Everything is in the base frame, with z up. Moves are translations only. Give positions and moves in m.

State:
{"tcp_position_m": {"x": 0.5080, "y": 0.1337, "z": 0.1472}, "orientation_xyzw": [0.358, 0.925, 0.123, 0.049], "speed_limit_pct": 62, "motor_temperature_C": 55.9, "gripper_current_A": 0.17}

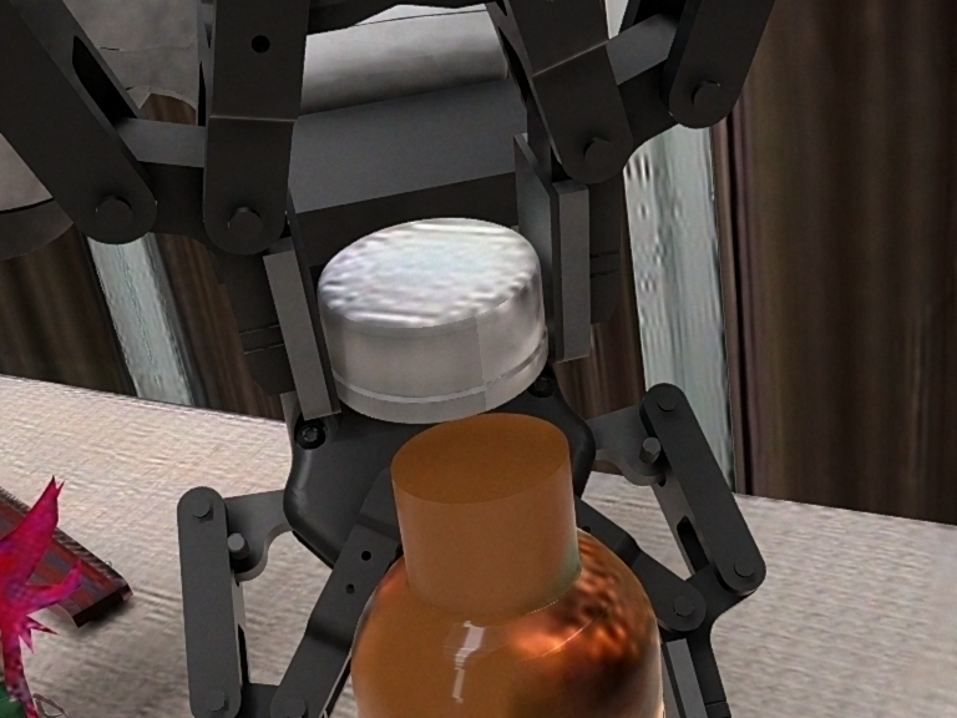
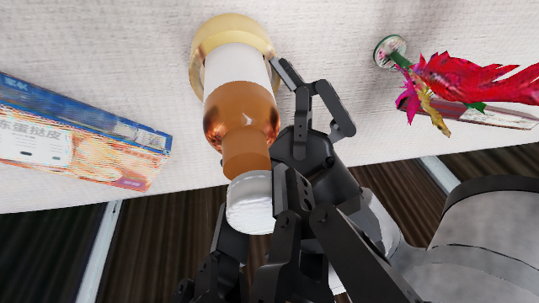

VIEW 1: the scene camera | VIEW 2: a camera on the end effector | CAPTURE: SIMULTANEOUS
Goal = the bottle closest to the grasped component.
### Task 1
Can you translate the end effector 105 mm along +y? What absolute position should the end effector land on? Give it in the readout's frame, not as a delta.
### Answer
{"x": 0.5080, "y": 0.2387, "z": 0.1472}
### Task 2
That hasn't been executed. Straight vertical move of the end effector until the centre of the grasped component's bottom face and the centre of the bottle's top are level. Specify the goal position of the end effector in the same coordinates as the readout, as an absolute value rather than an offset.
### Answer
{"x": 0.5080, "y": 0.1337, "z": 0.1272}
